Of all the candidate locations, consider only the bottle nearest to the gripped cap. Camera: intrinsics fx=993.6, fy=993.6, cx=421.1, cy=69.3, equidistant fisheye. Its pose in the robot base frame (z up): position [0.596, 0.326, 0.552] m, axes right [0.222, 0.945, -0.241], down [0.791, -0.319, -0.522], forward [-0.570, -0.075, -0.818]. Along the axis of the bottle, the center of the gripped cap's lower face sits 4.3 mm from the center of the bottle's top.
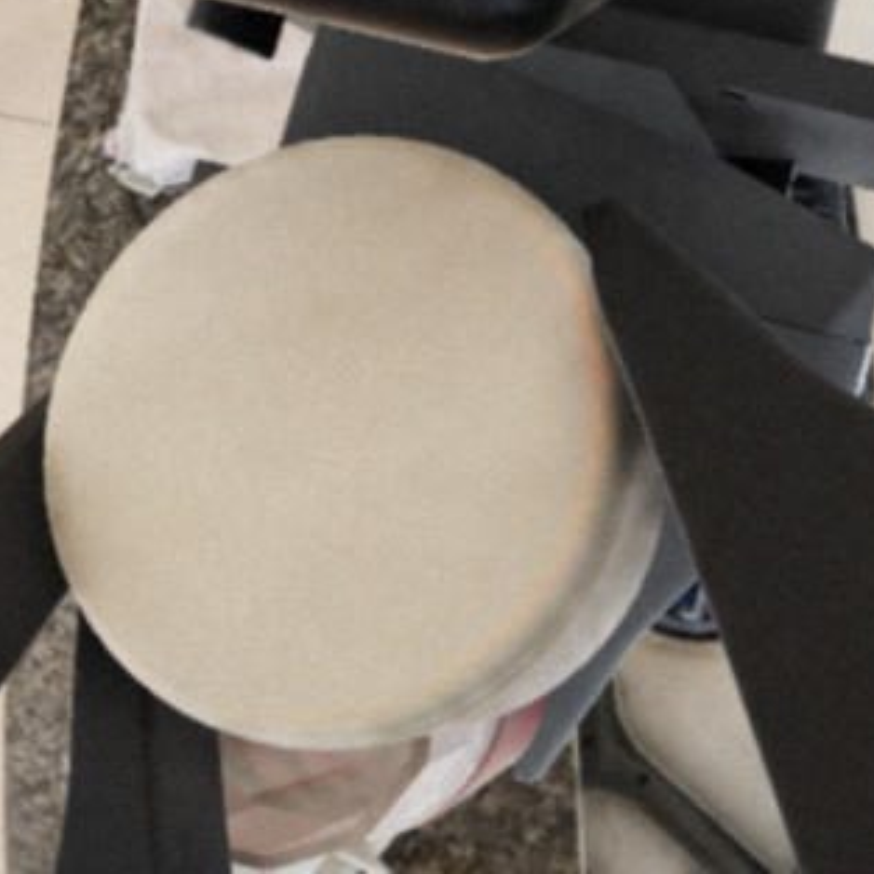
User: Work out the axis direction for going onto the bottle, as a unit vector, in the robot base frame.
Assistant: [0.00, 0.00, -1.00]

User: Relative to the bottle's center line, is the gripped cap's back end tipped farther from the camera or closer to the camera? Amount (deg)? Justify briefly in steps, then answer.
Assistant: If it were straight, the gripped cap would be seen about 17° from end-on
It's seen about 21° from end-on
Its back end leans 21 - 17 = 4° farther from the camera, so its leading end points closer to the camera
Answer: farther, 4°

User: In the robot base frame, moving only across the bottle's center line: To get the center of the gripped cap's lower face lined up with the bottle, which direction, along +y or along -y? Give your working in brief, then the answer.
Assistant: Move down in the image ≈ 18.8 mm, along [0.93, -0.36, 0.00]
Move farther from the camera ≈ 13.6 mm, along [-0.36, -0.93, 0.00]
y: 18.8 × -0.36 + 13.6 × -0.93 = -19.4 mm
Answer: -y

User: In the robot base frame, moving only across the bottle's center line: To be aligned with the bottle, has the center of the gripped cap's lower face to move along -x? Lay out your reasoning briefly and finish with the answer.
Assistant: Move down in the image ≈ 18.8 mm, along [0.93, -0.36, 0.00]
Move farther from the camera ≈ 13.6 mm, along [-0.36, -0.93, 0.00]
x: 18.8 × 0.93 + 13.6 × -0.36 = 12.6 mm
Answer: no

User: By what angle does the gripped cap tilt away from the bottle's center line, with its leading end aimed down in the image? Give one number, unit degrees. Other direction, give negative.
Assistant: 1

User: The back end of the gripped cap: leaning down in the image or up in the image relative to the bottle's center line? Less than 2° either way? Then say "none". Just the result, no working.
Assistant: none

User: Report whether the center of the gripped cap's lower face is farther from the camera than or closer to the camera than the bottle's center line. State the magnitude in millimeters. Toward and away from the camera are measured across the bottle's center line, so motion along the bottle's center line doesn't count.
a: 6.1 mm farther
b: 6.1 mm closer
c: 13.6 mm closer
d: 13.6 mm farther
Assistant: c

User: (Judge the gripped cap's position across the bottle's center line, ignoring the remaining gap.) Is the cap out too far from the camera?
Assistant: No
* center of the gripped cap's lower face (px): [413, 483]
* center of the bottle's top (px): [240, 680]
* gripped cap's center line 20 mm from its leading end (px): [310, 427]
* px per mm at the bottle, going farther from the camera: 11.0
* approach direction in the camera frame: [0.24, 0.52, 0.82]
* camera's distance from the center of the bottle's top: 8.9 cm
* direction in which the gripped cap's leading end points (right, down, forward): [0.31, 0.53, 0.79]
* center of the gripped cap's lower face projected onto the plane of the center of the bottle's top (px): [426, 490]
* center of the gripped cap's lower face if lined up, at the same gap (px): [218, 681]
